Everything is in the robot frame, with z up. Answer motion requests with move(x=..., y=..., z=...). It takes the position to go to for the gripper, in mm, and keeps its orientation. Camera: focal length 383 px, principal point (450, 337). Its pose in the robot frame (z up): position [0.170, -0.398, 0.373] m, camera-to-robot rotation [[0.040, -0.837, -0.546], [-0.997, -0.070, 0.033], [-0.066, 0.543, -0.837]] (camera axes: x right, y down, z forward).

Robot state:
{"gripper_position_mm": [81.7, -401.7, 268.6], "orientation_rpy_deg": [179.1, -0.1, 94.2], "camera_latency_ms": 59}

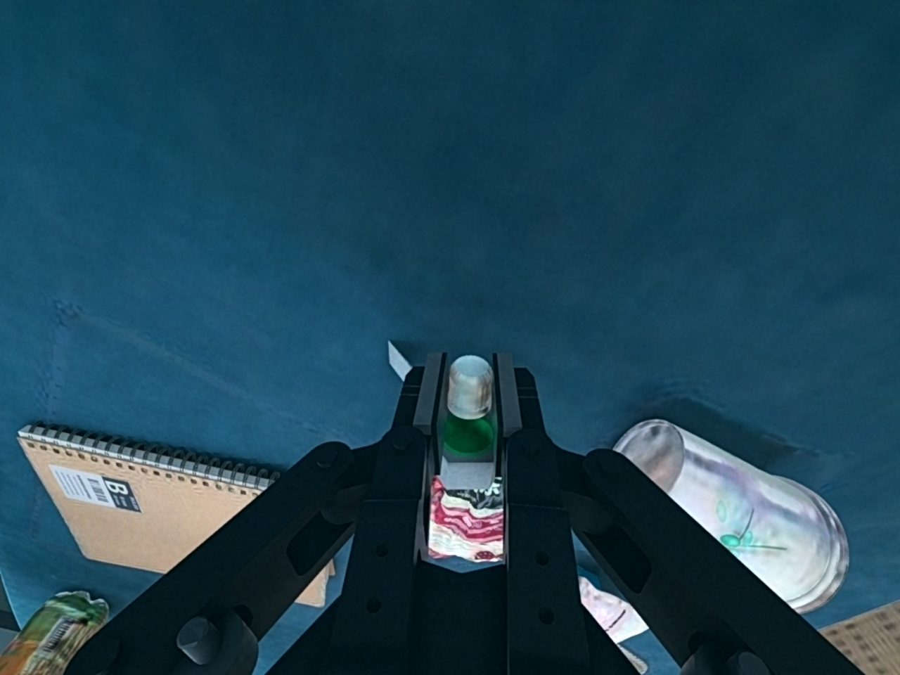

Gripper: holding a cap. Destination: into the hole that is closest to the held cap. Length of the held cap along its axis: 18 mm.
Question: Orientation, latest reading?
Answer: [179.1, -0.1, 94.2]
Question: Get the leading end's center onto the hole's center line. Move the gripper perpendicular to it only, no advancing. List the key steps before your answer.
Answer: Now at [81.7, -401.7, 268.6]
Move by [0.0, -0.6, -2.1]
x: 81.7 + 0.0 = 81.7
y: -401.7 - 0.6 = -402.3
z: 268.6 - 2.1 = 266.5
Answer: move(x=81.7, y=-402.3, z=266.5)
